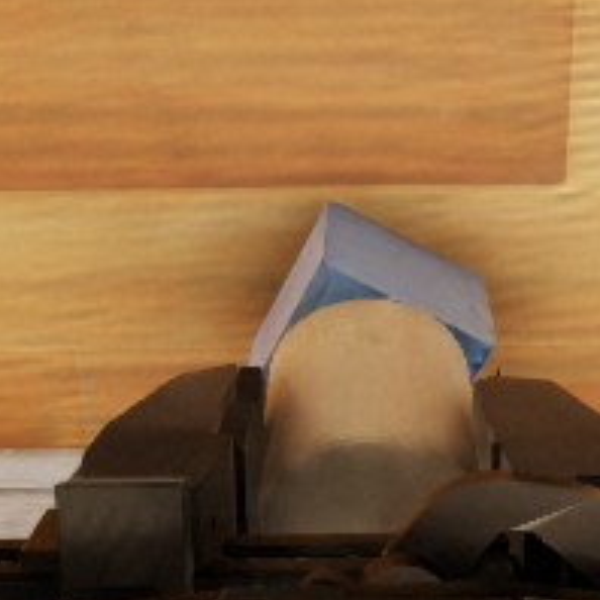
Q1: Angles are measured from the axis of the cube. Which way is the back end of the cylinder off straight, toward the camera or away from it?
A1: Away from the camera, by 10.9°.
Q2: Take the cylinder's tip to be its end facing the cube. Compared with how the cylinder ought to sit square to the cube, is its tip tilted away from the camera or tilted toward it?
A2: Toward it
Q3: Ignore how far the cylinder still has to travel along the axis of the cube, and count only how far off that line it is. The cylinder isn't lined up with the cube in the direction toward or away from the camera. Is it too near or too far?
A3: Too near
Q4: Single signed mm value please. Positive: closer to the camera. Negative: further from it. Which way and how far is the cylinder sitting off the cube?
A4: 5
